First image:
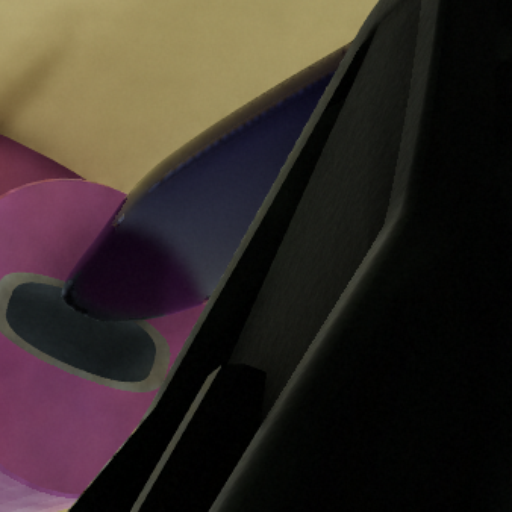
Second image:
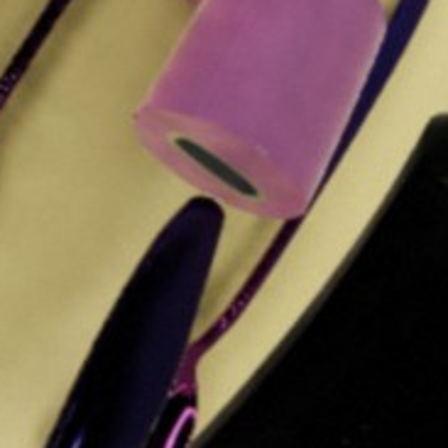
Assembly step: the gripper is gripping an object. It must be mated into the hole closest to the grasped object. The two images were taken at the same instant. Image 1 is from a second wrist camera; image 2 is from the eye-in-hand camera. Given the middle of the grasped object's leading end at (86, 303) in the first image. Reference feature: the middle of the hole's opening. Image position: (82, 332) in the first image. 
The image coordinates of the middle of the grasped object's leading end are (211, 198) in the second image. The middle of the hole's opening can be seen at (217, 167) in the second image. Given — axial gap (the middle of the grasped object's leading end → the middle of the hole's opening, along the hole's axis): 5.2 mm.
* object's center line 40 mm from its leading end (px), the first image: (240, 207)
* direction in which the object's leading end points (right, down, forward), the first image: [-0.46, 0.39, 0.80]
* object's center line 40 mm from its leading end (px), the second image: (121, 391)
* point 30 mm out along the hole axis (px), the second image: (140, 305)
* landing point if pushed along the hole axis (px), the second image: (223, 175)
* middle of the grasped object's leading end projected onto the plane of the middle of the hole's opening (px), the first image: (66, 313)
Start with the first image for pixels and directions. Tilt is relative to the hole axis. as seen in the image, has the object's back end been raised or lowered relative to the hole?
it's been raised.
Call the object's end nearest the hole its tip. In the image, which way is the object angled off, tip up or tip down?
Tip down
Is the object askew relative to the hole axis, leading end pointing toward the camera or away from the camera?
away
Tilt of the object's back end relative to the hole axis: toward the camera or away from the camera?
toward
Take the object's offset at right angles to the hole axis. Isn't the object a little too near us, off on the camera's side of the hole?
Yes
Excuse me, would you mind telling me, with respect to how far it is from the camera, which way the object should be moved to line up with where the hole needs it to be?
Farther from the camera
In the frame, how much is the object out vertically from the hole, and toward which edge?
2.8 mm, toward the top edge
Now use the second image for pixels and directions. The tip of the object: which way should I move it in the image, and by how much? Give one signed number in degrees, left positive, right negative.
-5°
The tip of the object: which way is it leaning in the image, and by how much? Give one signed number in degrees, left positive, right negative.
5°
